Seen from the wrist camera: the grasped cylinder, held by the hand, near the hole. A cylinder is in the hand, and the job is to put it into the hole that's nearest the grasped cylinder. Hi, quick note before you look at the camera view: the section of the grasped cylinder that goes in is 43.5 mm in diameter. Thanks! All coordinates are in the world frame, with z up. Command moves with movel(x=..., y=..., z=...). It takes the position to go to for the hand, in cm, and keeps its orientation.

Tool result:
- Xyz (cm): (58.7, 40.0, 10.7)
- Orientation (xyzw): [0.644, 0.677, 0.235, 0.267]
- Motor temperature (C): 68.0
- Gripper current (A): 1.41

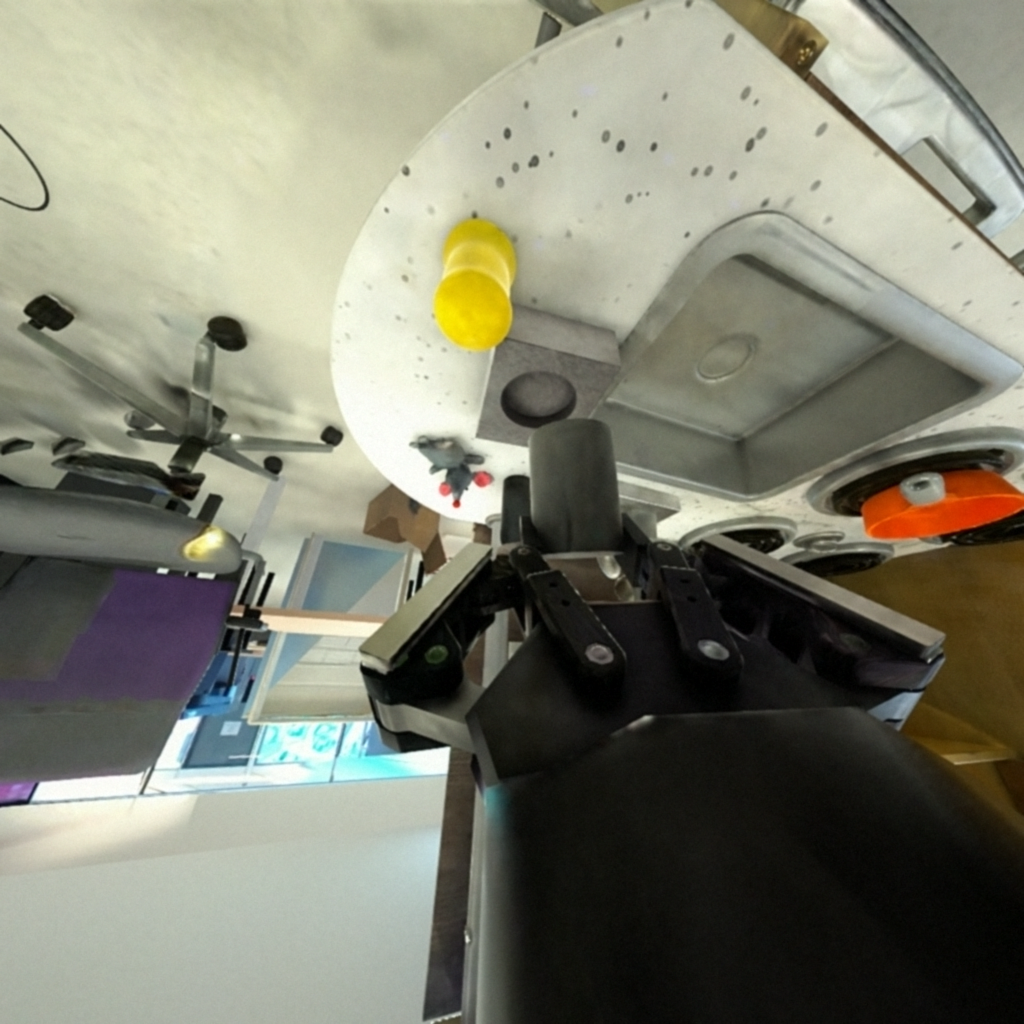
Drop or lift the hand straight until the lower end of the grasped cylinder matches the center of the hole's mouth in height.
movel(x=58.7, y=40.0, z=7.2)
